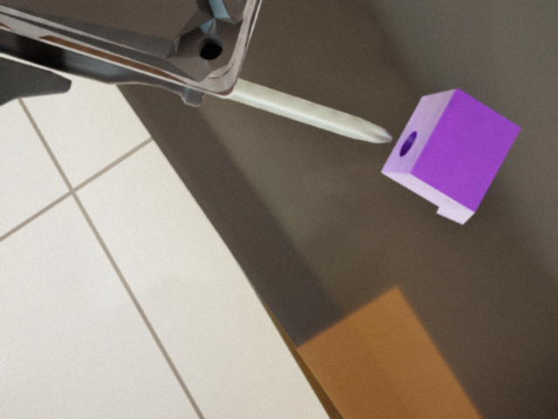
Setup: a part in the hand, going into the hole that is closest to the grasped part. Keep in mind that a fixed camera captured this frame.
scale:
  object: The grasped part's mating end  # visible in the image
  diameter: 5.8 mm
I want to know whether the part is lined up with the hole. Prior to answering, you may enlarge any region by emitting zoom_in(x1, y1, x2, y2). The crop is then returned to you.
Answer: zoom_in(300, 30, 480, 210)
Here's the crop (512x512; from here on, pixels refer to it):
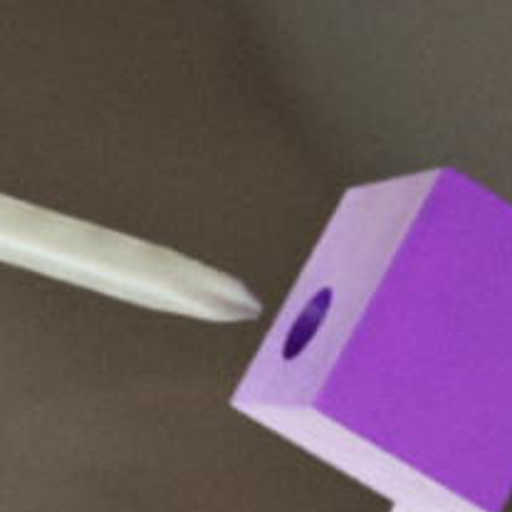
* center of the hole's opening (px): (307, 323)
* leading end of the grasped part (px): (259, 310)
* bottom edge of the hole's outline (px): (284, 359)
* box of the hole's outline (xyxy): [282, 286, 332, 360]
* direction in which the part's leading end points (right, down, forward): [0.95, 0.28, 0.16]
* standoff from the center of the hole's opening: 2.2 mm
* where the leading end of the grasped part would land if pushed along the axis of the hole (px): (278, 322)
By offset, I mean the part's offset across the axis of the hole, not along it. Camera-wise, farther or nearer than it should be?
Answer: Farther
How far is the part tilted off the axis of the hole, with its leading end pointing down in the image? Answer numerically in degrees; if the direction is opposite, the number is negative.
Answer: -13
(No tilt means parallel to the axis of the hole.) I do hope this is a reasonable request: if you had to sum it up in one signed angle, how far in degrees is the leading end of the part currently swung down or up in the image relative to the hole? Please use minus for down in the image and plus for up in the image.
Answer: +13°
